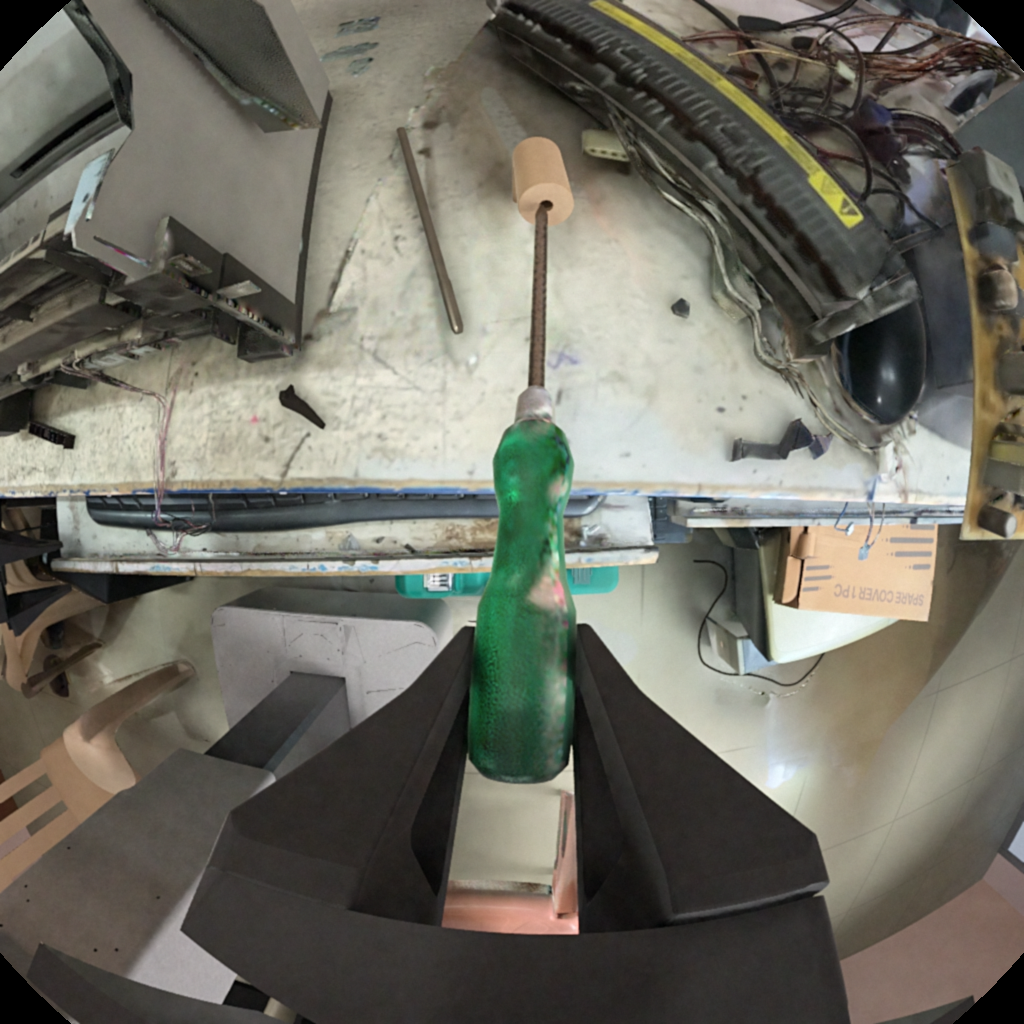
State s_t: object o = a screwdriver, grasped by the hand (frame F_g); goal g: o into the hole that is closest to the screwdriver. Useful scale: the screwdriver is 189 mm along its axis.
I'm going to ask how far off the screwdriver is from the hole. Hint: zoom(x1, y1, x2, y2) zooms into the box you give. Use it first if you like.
zoom(480, 170, 580, 270)
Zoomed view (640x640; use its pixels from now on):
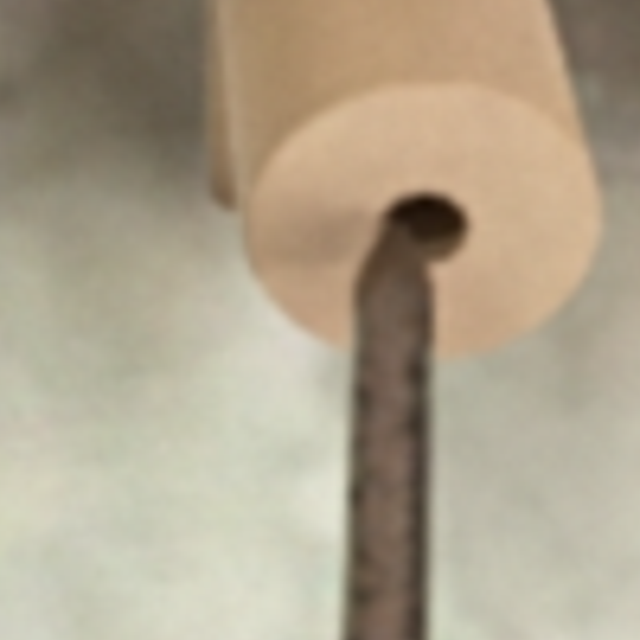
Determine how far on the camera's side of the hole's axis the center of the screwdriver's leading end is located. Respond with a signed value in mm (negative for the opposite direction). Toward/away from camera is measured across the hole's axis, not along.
0.7
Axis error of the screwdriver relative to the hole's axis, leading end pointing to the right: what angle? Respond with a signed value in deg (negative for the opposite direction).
5.8
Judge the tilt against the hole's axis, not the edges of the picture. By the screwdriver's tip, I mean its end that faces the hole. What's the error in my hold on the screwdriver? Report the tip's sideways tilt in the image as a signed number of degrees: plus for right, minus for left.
5.8°
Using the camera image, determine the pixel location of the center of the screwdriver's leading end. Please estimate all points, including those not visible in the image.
(395, 231)
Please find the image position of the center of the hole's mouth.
(422, 229)
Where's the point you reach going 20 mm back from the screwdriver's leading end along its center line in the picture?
(391, 420)
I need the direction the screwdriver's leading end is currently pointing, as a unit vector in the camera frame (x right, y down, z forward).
[0.05, -0.95, 0.31]
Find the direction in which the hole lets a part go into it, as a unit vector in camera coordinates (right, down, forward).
[-0.05, -0.94, 0.33]
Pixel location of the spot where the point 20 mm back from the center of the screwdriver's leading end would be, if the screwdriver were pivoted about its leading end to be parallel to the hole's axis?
(426, 415)
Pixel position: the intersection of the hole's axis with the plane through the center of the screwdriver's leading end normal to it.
(424, 236)
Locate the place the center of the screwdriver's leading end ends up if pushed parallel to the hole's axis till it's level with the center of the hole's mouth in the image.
(393, 224)
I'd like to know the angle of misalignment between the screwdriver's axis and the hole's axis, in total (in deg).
5.8
